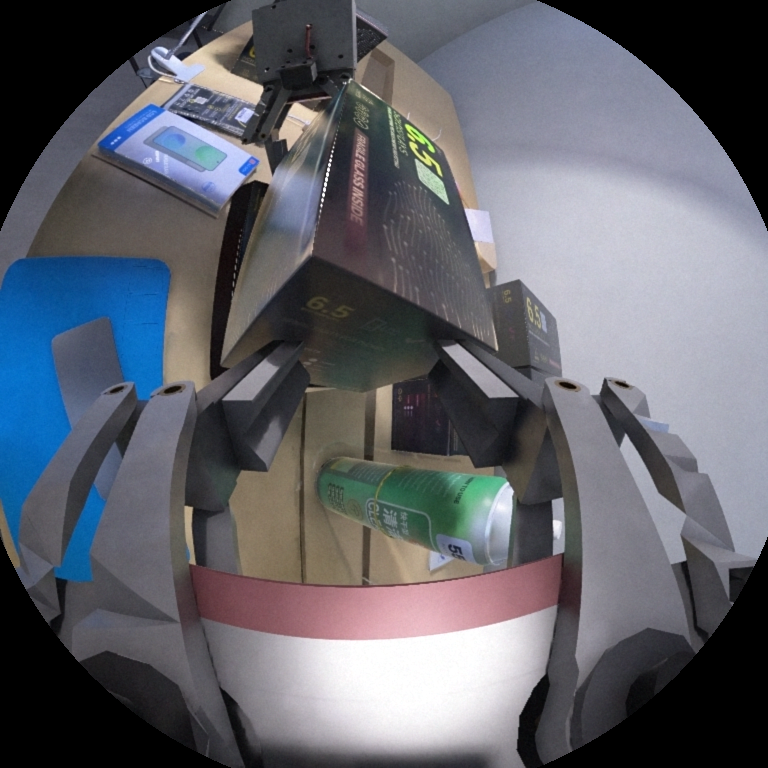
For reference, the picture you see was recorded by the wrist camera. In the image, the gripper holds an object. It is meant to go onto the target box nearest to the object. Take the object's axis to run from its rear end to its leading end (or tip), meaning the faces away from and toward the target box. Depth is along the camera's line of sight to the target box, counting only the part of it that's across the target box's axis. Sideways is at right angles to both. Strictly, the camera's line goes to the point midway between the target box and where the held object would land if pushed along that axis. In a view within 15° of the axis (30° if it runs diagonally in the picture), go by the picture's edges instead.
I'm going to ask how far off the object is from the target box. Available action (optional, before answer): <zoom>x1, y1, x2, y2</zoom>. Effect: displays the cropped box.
<zoom>140, 80, 520, 460</zoom>
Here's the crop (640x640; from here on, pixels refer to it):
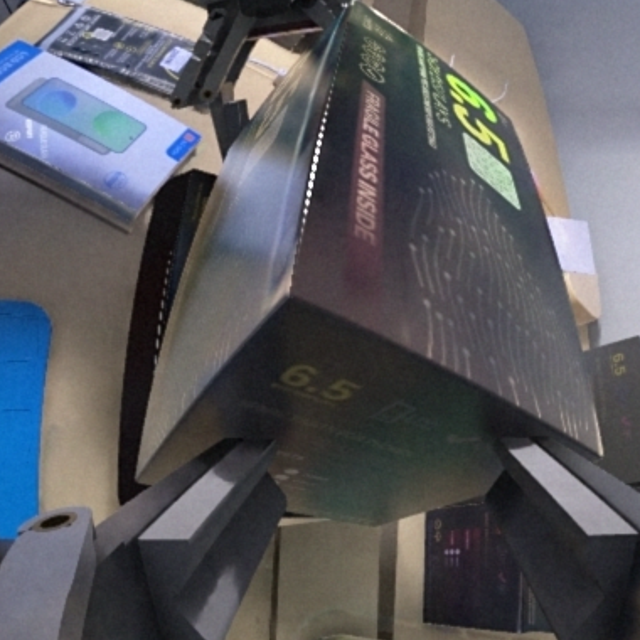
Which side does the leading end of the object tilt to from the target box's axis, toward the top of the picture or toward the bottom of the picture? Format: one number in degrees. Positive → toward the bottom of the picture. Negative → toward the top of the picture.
+5
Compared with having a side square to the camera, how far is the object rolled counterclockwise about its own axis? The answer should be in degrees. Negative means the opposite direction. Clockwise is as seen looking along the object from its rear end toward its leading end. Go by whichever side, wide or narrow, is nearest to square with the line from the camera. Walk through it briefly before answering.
Across its leading end, its midline runs from (183, 267) to (374, 345)
Square to the camera, that would run from (207, 235) to (364, 381)
So it's rolled about 28° counterclockwise
=> +28
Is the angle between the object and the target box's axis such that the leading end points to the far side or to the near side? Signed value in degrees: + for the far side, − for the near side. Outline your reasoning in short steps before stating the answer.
If it were straight, the object would be seen about 39° from end-on
It's seen about 46° from end-on
Its rear end leans 46 - 39 = 7° to the far side, so its leading end points to the near side
=> -7
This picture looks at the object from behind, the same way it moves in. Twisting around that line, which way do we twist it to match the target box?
Counterclockwise.
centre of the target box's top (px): (261, 330)
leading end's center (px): (287, 307)
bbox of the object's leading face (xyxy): [133, 149, 376, 528]
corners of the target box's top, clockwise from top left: (190, 166), (344, 219), (349, 518), (150, 519)
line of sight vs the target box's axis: 35°
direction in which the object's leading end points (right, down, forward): [-0.68, 0.21, 0.70]
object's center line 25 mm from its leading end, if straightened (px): (319, 281)
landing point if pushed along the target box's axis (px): (260, 330)
